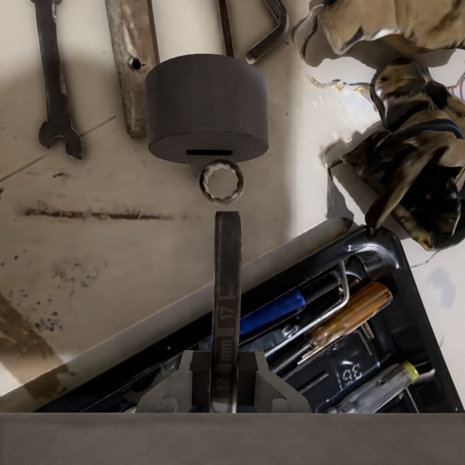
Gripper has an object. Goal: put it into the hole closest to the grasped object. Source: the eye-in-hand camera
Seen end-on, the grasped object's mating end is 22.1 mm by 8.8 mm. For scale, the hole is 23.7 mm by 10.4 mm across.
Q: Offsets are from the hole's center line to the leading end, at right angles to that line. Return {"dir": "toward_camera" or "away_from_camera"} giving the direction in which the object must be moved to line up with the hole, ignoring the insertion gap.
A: {"dir": "away_from_camera"}

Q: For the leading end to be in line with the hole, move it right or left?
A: left

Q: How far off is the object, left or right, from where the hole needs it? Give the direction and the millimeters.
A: 6 mm right

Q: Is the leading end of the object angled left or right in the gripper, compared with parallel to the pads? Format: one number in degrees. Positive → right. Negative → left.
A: -1

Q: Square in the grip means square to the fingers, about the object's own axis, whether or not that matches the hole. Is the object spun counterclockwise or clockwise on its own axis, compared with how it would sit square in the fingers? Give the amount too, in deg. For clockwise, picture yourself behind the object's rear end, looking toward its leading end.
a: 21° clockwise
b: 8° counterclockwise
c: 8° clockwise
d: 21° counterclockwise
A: b

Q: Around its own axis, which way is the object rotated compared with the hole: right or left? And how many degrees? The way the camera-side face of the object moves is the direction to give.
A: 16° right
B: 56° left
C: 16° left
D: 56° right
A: C

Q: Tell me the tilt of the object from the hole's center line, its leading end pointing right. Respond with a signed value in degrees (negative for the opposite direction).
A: 4

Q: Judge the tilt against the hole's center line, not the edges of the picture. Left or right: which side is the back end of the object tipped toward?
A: Left

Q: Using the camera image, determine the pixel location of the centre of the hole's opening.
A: x=209, y=152

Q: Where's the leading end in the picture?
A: x=222, y=160

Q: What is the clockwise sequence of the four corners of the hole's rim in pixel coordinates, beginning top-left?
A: x=185, y=149, x=234, y=150, x=231, y=155, x=185, y=155

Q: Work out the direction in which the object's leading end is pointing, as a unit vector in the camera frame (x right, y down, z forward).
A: [0.03, -1.00, -0.05]

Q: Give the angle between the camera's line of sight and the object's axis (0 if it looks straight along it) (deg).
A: 76°

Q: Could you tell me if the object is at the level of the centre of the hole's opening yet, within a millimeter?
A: no

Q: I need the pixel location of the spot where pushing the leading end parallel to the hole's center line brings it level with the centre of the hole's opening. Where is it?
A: x=221, y=149

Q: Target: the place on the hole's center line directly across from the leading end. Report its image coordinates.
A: x=210, y=162
